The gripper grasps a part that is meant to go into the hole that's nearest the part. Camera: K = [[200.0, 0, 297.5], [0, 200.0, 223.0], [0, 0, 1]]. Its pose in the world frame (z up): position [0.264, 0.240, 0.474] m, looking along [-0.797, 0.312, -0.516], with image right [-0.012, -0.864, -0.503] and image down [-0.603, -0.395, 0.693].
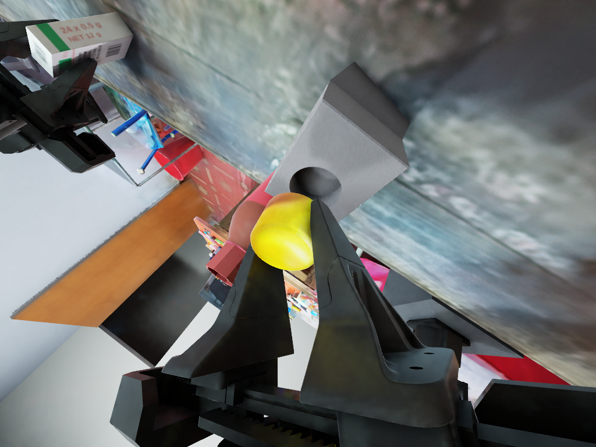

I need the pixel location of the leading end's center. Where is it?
(295, 216)
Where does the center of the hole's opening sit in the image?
(314, 190)
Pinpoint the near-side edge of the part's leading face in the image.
(301, 192)
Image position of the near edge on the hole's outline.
(321, 167)
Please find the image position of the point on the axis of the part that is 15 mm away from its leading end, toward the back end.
(288, 234)
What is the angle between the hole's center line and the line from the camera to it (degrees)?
39 degrees
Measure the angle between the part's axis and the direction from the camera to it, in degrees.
42 degrees
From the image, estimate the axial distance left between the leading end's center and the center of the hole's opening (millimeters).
28.2 mm
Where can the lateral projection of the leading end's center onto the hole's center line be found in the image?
(306, 220)
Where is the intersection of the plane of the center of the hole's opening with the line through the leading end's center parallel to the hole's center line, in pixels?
(305, 186)
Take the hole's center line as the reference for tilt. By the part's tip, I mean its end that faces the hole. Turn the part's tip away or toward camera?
toward
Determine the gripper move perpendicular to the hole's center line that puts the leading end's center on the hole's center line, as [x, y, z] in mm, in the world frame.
[-2.1, -6.5, -1.9]
